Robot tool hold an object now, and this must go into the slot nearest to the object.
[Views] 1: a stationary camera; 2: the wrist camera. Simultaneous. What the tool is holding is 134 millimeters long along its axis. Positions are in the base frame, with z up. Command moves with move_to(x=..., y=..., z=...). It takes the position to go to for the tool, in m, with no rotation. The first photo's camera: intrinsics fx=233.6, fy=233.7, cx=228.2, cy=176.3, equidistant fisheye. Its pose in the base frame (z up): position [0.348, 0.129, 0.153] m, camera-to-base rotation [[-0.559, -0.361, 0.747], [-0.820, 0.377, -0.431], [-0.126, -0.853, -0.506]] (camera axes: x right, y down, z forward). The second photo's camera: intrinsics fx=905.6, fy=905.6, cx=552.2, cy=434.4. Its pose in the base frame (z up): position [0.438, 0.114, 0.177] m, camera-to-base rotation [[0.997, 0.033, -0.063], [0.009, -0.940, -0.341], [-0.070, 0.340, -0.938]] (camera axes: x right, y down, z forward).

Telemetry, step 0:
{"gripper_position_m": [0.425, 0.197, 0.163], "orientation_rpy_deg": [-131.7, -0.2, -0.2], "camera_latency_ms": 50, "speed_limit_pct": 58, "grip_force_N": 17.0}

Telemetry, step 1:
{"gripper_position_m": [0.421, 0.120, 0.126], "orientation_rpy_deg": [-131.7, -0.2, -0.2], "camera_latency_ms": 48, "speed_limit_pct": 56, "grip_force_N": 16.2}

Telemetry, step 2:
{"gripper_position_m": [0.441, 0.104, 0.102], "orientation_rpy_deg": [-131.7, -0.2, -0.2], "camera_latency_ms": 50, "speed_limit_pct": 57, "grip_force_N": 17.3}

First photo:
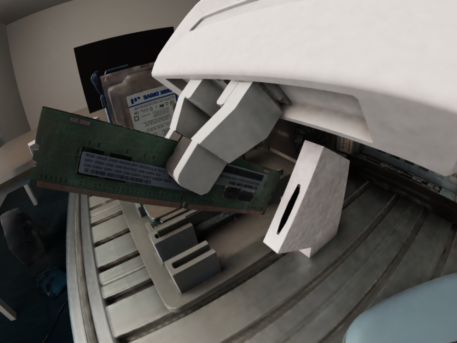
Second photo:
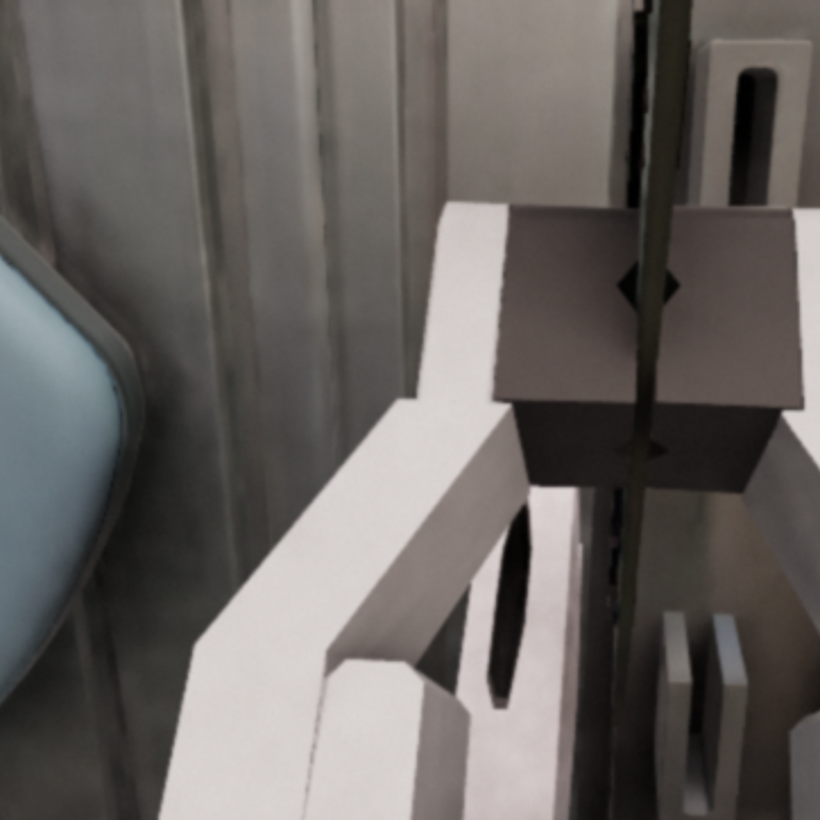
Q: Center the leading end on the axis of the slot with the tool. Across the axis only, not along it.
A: move_to(x=0.425, y=0.106, z=0.099)
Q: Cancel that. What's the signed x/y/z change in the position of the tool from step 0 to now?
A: [0.016, -0.093, -0.061]
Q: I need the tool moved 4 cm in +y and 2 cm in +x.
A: move_to(x=0.461, y=0.144, z=0.102)
